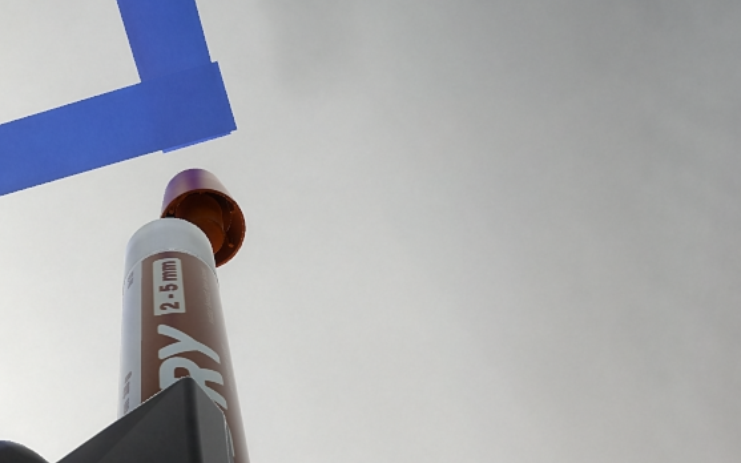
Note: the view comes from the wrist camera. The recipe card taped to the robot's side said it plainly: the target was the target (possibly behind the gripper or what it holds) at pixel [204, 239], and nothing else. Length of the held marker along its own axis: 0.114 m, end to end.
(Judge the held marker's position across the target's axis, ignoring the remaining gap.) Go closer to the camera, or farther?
Farther.
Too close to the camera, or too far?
Too close.
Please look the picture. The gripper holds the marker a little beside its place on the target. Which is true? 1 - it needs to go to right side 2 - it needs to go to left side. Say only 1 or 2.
1
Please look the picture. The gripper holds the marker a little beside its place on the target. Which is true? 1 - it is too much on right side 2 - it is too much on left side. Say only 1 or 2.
2
